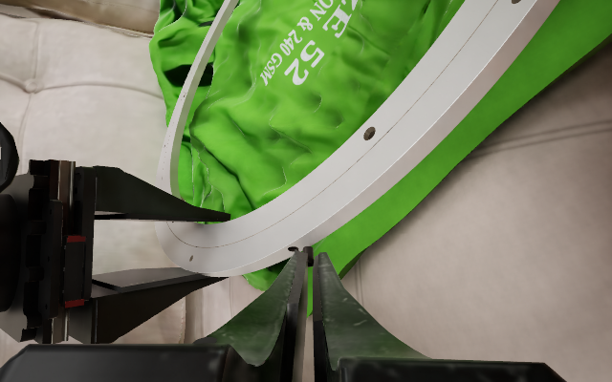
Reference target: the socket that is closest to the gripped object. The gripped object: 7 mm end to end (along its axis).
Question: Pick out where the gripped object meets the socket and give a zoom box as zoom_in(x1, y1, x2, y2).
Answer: zoom_in(250, 210, 350, 310)
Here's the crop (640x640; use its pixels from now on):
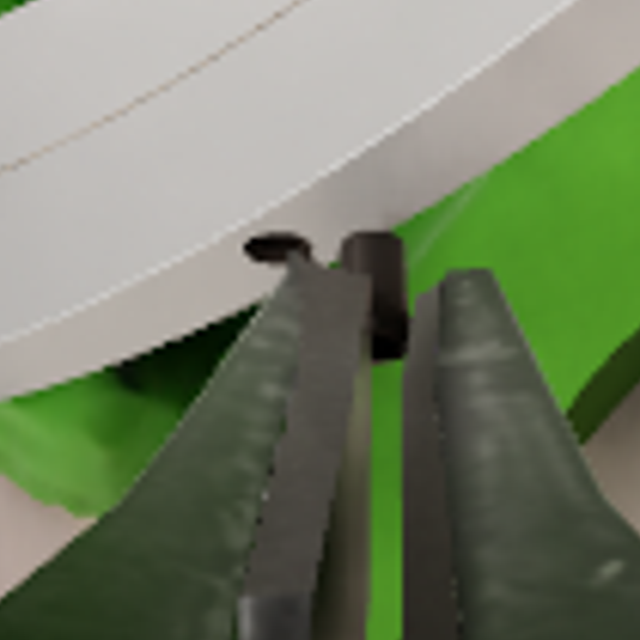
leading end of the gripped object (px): (371, 248)
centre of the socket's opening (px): (278, 249)
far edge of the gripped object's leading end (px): (371, 267)
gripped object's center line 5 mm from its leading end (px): (374, 318)
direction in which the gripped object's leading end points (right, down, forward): [-0.02, -0.75, 0.67]
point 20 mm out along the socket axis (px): (275, 553)
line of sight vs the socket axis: 62°
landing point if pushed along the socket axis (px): (371, 222)
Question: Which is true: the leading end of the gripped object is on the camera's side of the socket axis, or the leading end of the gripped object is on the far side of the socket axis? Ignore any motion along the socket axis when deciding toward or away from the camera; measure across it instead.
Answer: camera's side
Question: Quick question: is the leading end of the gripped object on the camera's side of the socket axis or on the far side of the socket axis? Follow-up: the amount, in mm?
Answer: camera's side, 4 mm
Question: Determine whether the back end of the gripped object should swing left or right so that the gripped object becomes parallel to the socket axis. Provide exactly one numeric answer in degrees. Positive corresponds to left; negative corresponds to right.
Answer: 1
